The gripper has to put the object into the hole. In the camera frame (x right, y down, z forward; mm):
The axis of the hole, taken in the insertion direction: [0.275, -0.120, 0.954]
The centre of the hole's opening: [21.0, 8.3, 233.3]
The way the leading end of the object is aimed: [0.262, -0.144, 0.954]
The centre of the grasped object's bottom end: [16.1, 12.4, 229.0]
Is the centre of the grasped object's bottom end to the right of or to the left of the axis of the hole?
left

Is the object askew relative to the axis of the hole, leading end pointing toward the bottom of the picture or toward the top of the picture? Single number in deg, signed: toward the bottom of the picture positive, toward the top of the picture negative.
-1.4

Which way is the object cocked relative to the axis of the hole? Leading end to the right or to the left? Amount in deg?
0.8 degrees left

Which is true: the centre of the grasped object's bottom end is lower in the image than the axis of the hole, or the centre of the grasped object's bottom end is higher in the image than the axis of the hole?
lower
